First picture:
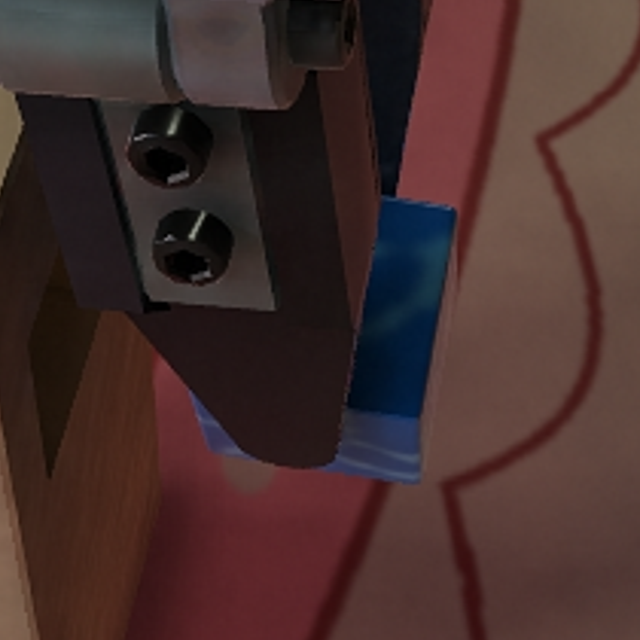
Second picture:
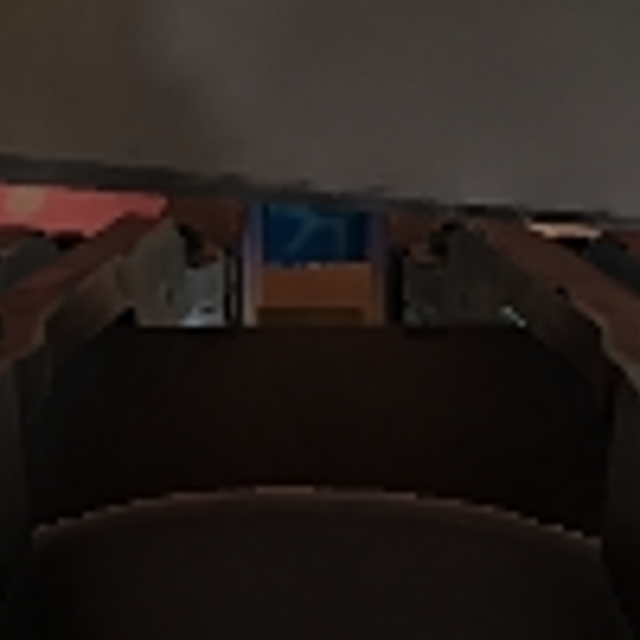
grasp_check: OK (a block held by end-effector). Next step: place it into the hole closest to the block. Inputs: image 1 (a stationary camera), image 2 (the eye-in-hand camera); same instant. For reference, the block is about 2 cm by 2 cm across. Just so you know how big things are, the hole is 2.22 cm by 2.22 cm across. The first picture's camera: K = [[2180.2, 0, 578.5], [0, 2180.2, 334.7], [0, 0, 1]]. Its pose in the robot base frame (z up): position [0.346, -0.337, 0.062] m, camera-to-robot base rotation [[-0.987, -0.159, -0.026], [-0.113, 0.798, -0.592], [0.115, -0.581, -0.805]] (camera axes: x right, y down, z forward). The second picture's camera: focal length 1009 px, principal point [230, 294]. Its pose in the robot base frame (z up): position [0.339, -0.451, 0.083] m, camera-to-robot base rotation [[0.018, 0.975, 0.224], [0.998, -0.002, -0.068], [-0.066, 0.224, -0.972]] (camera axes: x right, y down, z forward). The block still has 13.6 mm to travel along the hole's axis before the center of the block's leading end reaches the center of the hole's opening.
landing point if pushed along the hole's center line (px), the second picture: [308, 327]
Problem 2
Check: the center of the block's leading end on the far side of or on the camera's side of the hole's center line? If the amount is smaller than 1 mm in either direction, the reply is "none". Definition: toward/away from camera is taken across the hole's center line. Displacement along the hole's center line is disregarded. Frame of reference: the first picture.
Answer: camera's side
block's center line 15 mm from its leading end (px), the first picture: [384, 341]
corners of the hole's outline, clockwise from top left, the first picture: [92, 144], [107, 294], [48, 484], [27, 342]
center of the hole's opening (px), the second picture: [306, 321]
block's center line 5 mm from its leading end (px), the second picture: [308, 227]
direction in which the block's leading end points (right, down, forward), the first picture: [-0.99, -0.15, -0.01]
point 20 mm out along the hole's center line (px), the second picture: [305, 216]
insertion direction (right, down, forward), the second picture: [0.02, 0.97, 0.22]
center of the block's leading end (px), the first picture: [217, 315]
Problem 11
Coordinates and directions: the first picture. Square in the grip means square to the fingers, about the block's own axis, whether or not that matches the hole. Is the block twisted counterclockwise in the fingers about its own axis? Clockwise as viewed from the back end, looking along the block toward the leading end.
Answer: yes
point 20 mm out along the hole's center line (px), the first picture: [289, 351]
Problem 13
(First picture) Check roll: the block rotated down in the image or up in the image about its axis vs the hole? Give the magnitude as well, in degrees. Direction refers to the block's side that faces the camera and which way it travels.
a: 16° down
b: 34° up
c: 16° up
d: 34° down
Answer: a
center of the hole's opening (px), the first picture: [70, 316]
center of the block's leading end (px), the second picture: [308, 254]
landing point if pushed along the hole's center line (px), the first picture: [65, 291]
